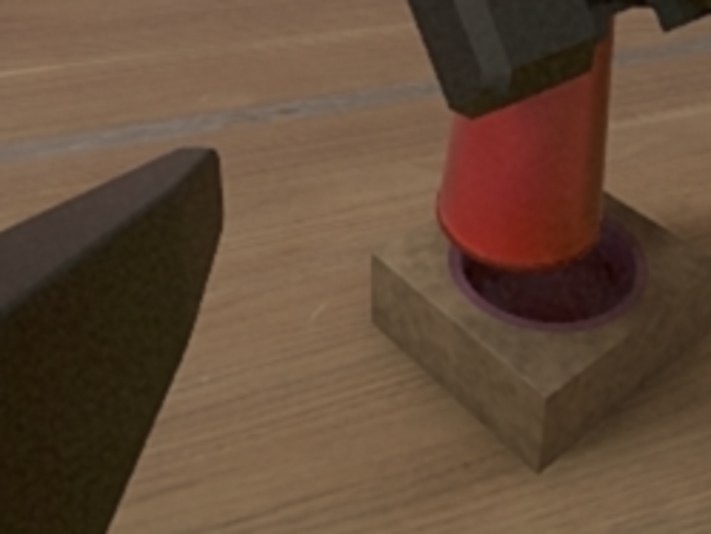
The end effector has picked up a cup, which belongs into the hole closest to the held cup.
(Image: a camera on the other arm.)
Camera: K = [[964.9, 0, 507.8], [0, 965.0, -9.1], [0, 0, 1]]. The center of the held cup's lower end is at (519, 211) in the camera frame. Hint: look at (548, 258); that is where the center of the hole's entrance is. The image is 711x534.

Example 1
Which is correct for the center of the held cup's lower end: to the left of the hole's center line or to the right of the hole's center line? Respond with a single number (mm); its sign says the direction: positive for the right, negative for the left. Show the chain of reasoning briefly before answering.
Leading end at (519, 211), hole at (548, 258)
Gap along the axis ≈ 24.0 mm
Pushed straight in, it lands at (515, 254)
Its miss has a component of 32.7 px to the left
Scale that way ≈ 2.21 px/mm
Offset = 32.7 / 2.21 = 14.8 mm
Answer: -14.8

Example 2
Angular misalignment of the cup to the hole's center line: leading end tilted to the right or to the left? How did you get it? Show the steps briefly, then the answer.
Leading end at (519, 211)
50 mm back along its center line: (530, 120)
If it were straight, that would be at (526, 115)
The difference has a component of 4.3 px to the right
At about 2.38 px/mm, that's 4.3 / 2.38 = 1.8 mm
Its rear end leans asin(1.8 / 50) = 2° that way, so its leading end points to the left
Answer: left

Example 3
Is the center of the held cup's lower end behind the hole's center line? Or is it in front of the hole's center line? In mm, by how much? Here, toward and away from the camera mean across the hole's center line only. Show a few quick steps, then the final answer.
Leading end at (519, 211), hole at (548, 258)
Gap along the axis ≈ 24.0 mm
Pushed straight in, it lands at (515, 254)
Its miss has a component of 0.8 px away from the viewer
Scale that way ≈ 1.46 px/mm
Offset = 0.8 / 1.46 = 0.5 mm
Answer: behind, 0.5 mm

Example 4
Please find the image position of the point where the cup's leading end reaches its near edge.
(512, 272)

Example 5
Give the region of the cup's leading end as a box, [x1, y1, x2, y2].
[435, 159, 602, 273]

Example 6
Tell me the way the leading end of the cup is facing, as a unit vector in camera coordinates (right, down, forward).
[-0.09, 0.88, 0.47]
